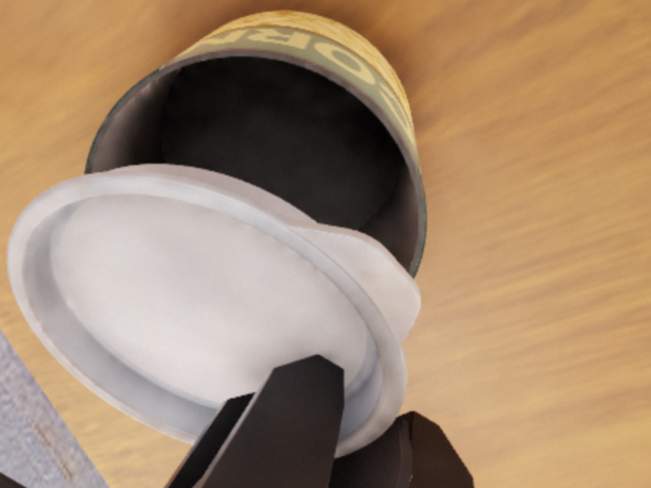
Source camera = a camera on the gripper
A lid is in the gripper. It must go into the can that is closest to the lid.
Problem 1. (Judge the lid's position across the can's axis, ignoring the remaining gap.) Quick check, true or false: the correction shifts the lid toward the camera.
True
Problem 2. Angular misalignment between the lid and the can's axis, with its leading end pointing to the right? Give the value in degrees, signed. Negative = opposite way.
0.2
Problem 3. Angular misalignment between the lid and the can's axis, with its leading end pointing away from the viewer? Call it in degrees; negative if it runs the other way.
-19.3
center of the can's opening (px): (241, 222)
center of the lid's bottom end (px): (204, 303)
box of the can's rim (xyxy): [89, 56, 418, 360]
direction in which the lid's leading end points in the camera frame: [0.38, -0.63, 0.67]
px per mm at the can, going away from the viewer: 4.8
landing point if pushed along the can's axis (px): (225, 257)
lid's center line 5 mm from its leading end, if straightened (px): (197, 319)
